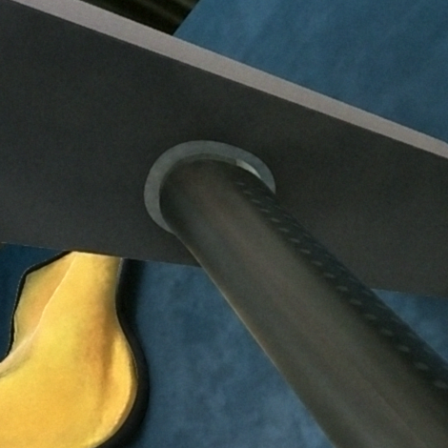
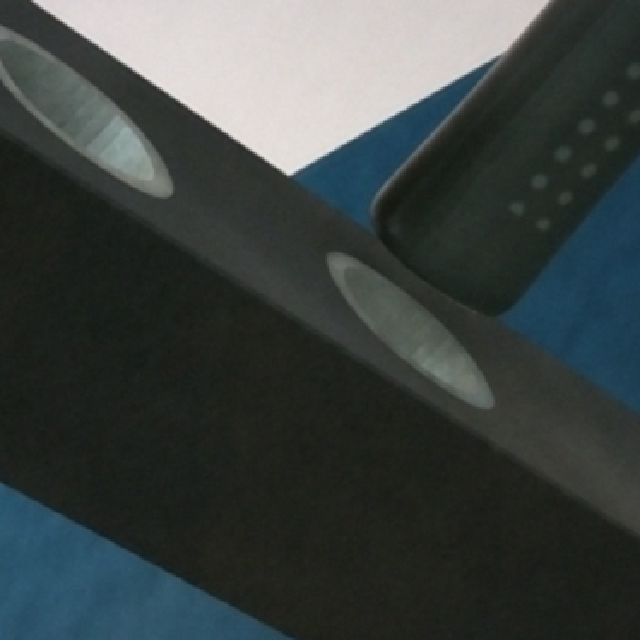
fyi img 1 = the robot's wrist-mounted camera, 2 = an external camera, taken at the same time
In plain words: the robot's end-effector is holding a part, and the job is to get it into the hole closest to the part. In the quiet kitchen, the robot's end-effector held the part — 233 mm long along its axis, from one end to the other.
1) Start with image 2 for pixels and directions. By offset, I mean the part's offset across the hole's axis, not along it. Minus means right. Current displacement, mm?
4 mm
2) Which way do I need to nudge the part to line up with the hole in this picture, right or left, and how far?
Right, 4 mm
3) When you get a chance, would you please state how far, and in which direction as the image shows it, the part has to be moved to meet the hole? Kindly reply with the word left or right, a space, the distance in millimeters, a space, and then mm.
right 4 mm
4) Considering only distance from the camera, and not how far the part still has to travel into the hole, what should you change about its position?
Move it farther from the camera
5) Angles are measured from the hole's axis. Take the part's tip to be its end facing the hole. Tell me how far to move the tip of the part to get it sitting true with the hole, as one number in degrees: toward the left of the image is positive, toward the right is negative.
4°
